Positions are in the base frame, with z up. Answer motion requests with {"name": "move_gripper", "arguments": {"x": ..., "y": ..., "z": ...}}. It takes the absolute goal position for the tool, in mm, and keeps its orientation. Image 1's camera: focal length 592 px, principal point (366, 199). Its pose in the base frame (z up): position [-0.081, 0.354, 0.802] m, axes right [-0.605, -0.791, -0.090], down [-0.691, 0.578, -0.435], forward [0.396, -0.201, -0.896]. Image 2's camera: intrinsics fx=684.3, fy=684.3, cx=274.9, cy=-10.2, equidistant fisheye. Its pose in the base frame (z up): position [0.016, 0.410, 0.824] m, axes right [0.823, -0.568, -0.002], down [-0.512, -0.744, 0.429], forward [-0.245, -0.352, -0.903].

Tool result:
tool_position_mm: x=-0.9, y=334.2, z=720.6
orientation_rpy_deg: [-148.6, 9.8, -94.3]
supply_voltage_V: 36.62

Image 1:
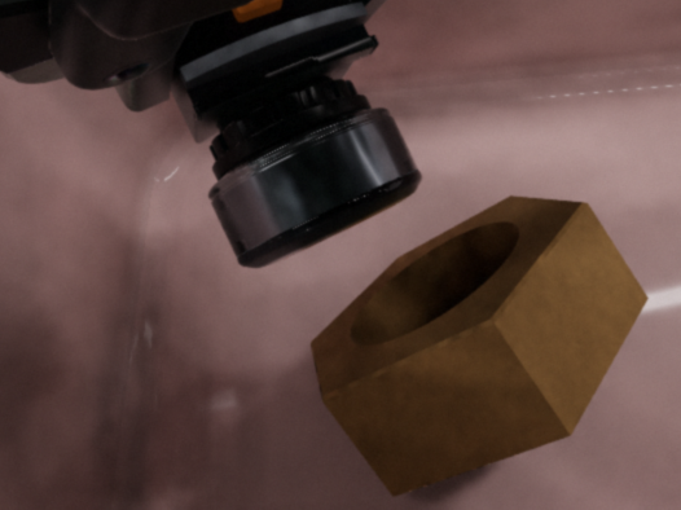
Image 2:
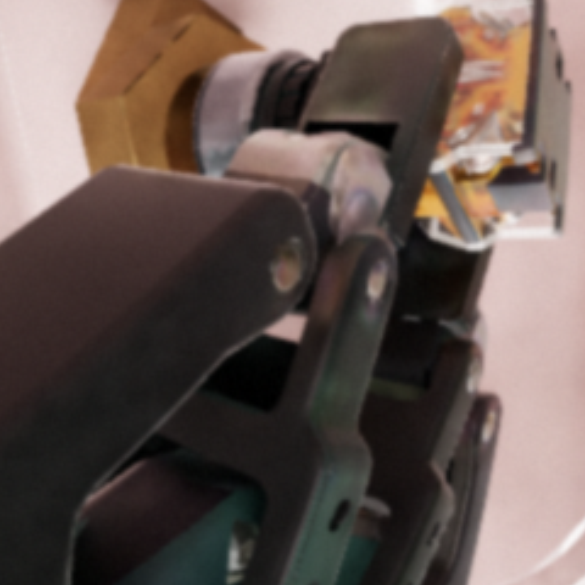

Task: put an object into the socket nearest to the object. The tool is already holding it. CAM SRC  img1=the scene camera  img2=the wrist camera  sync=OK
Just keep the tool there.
{"name": "move_gripper", "arguments": {"x": -0.9, "y": 334.2, "z": 720.6}}

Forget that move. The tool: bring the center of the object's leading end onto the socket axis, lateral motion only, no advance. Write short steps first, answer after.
Now at x=-0.9, y=334.2, z=720.6
Move by x=5.1, y=-11.1, z=-8.5
x: -0.9 + 5.1 = 4.2
y: 334.2 - 11.1 = 323.1
z: 720.6 - 8.5 = 712.1
Answer: {"name": "move_gripper", "arguments": {"x": 4.2, "y": 323.1, "z": 712.1}}
